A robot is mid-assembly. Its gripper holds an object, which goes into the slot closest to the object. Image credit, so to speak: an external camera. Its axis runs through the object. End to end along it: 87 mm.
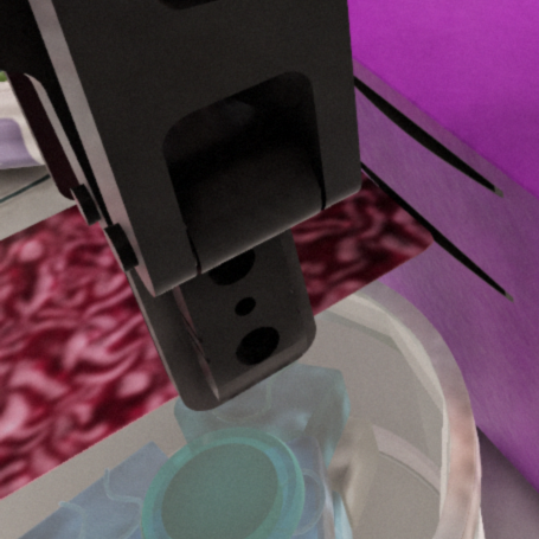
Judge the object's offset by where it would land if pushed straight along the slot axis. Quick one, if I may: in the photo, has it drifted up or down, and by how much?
Down, 3.5 mm
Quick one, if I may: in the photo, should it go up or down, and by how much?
Up, 3.5 mm
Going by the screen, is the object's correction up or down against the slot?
The correction is up on the screen.
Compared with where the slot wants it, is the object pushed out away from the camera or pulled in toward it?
Pushed out
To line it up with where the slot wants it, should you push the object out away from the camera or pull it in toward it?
Pull in
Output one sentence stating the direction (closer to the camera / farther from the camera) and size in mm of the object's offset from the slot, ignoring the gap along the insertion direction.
The object is 2.1 mm farther from the camera.
